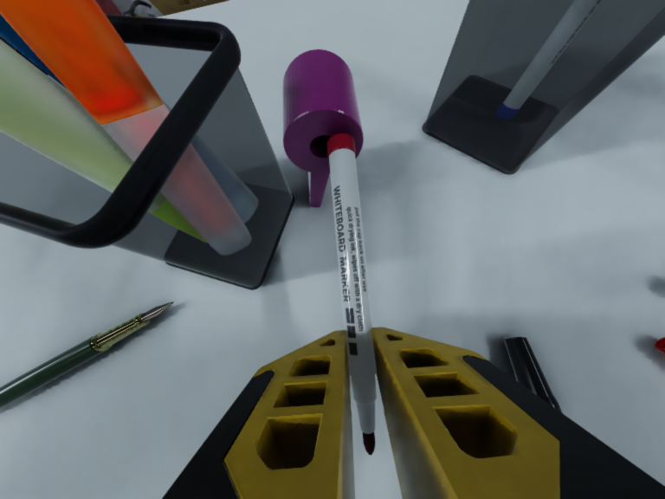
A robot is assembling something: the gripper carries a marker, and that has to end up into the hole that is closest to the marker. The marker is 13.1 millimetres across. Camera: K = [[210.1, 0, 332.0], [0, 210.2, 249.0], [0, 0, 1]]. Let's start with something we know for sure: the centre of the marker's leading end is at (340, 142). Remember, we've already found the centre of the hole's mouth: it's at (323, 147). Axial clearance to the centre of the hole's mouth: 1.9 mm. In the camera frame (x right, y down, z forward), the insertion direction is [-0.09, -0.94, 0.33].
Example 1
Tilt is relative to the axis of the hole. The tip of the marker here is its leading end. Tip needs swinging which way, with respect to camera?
Away from the camera.
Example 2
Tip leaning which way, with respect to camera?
Toward the camera.
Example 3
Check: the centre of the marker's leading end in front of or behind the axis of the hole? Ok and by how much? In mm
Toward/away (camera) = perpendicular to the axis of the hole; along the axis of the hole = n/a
in front, 3 mm
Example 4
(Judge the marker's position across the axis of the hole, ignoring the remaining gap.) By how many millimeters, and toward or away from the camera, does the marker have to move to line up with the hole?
3 mm away from the camera.
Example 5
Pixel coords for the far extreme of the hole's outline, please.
(325, 157)
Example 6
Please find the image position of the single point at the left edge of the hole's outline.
(309, 149)
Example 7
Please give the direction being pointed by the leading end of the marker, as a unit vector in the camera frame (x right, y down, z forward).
[-0.08, -0.98, 0.15]
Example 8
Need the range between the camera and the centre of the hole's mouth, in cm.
11.6 cm
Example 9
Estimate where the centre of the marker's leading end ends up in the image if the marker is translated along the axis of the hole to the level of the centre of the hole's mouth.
(340, 139)
